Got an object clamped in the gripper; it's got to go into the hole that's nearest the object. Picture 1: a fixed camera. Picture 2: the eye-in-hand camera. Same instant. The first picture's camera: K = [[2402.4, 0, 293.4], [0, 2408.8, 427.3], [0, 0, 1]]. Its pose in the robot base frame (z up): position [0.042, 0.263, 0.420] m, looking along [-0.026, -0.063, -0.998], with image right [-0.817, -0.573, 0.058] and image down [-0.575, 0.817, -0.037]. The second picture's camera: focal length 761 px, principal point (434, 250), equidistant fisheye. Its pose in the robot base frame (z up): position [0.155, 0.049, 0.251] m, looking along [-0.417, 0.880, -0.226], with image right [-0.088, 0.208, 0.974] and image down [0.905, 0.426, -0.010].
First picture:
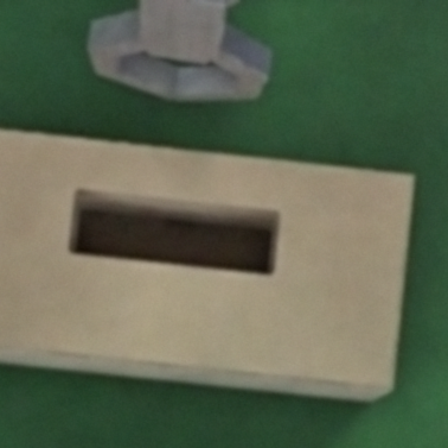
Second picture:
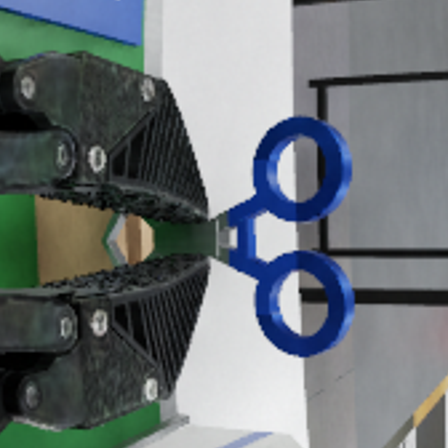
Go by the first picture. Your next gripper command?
Swing the object's rear end 6.4 deg down in the image, pivoting on its leading end. Twist it 2.7 deg counterclockwise, as seen from its rear end. Shift the object 18.8 mm down in the image. Then push it straight in.
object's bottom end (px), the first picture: (176, 86)
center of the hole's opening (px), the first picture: (174, 231)
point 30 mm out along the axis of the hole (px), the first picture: (176, 202)
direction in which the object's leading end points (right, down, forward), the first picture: [-0.08, 0.15, 0.99]
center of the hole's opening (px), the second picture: (133, 232)
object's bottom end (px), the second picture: (105, 240)
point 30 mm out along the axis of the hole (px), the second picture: (212, 230)
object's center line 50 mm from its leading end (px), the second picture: (240, 237)
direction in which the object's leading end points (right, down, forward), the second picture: [-0.94, 0.01, 0.33]
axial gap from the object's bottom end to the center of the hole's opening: 2.7 mm
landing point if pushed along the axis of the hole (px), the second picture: (98, 240)
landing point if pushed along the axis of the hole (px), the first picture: (176, 89)
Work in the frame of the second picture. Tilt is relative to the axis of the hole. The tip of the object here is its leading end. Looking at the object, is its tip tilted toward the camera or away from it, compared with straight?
away
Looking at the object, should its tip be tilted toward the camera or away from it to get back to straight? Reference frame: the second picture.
toward
